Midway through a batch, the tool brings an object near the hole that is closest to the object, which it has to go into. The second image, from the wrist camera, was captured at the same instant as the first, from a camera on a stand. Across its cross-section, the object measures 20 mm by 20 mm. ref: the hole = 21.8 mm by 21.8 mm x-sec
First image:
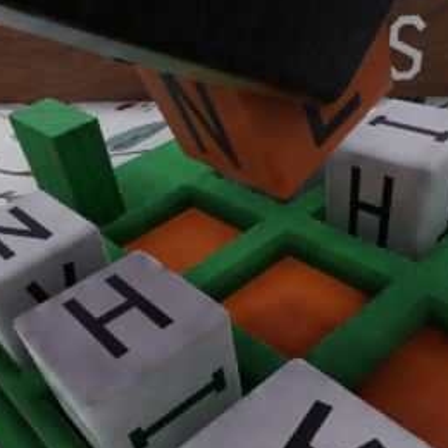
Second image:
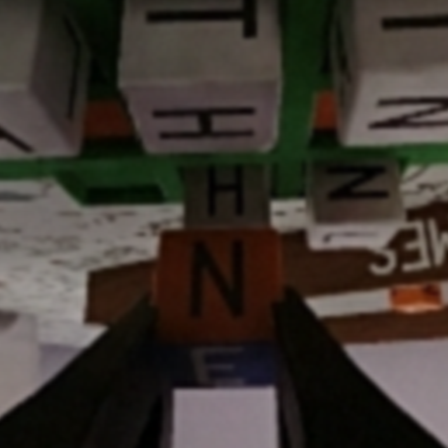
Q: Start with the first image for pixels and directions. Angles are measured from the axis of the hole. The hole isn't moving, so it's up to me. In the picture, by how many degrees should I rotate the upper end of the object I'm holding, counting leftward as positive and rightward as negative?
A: -13.9°

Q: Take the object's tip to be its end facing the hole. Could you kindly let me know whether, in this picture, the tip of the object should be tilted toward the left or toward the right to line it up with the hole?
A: The tip should be tilted toward the left.

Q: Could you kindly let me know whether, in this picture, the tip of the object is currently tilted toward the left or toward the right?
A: The tip is tilted toward the right.

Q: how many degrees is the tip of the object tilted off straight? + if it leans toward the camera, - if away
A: -13.5°

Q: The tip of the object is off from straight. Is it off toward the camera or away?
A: away
